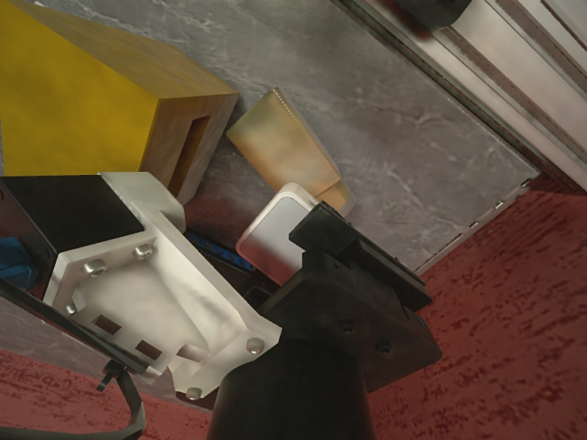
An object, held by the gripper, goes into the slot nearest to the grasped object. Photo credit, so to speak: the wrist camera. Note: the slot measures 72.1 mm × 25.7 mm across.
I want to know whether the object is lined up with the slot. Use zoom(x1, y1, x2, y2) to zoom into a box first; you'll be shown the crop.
zoom(110, 70, 320, 280)
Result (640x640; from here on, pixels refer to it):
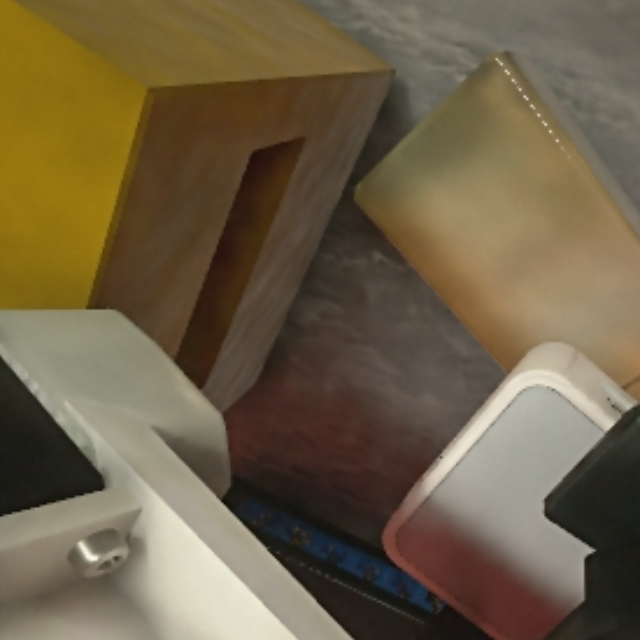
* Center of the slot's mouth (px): [225, 289]
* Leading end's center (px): [456, 438]
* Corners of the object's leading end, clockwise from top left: [539, 338], [522, 366], [376, 535], [406, 493]
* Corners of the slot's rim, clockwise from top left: [252, 150], [308, 135], [206, 385], [147, 432]
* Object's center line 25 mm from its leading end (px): [533, 500]
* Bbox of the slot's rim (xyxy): [147, 135, 308, 432]
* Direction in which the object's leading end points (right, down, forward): [-0.76, -0.62, -0.18]
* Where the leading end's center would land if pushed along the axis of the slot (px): [224, 301]
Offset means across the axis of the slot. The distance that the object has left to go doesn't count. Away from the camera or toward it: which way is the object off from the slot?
away
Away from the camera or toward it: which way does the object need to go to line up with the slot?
toward
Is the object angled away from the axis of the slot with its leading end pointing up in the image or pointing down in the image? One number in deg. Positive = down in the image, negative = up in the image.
-8
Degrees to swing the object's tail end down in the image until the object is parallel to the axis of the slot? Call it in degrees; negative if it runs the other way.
-8
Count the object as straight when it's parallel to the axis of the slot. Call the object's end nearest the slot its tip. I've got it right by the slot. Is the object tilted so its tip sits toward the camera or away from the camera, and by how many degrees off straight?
Tip away from the camera, 2°
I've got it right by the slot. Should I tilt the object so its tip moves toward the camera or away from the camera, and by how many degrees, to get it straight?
Tip toward the camera, 2°
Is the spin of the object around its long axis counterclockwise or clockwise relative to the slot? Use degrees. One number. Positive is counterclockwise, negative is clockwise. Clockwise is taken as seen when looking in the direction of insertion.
-2
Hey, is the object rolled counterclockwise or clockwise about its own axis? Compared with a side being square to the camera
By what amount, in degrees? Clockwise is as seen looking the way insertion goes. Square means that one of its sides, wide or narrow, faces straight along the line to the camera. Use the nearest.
Counterclockwise, 30°
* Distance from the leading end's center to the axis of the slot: 5.0 mm
